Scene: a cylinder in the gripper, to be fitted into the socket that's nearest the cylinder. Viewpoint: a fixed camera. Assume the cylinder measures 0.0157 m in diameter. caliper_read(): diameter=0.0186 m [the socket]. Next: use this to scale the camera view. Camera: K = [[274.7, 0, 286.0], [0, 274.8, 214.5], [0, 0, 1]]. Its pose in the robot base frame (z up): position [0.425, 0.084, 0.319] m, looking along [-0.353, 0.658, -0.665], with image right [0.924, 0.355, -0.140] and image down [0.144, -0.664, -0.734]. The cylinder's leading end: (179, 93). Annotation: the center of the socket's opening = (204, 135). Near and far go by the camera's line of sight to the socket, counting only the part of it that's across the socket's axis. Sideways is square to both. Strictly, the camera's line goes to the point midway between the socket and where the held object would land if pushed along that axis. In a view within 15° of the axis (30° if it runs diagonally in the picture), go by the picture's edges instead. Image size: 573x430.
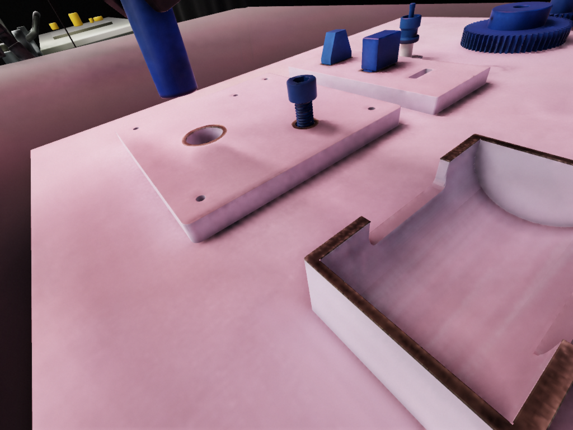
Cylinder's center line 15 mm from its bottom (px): (164, 51)
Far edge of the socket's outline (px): (201, 128)
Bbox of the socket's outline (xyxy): [185, 126, 222, 144]
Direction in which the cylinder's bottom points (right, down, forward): [0.15, 0.78, 0.61]
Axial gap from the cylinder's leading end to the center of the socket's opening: 22.8 mm
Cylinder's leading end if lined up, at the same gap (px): (186, 86)
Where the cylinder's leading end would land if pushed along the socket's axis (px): (199, 143)
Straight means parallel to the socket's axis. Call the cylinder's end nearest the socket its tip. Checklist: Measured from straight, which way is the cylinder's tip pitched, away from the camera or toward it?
The tip is pitched 4.2° toward the camera.
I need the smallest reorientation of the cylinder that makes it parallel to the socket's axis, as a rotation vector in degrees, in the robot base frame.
[4, 2, 0]
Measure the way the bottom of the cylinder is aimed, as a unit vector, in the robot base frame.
[0.04, -0.07, -1.00]
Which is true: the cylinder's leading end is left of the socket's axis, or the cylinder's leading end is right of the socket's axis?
Left
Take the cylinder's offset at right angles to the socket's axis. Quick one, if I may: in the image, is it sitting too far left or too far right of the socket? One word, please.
left
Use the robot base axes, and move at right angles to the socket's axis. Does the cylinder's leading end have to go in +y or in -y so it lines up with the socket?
+y
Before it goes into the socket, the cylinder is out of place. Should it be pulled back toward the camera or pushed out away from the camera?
Pushed out
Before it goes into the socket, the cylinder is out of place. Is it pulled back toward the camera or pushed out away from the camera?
Pulled back
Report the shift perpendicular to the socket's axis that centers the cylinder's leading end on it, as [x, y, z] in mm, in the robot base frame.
[-2.4, 8.0, 0.0]
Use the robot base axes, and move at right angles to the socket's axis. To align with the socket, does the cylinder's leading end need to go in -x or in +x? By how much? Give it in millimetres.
-x, 2.4 mm
